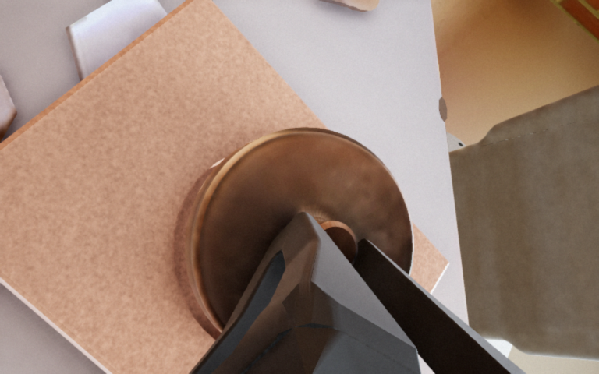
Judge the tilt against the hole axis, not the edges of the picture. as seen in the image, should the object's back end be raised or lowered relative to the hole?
it should be raised.
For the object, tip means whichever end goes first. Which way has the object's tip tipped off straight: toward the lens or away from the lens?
Away from the lens, by 8°.
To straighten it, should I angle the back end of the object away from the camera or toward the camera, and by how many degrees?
Away from the camera, 8 degrees
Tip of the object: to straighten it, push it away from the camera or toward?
Toward
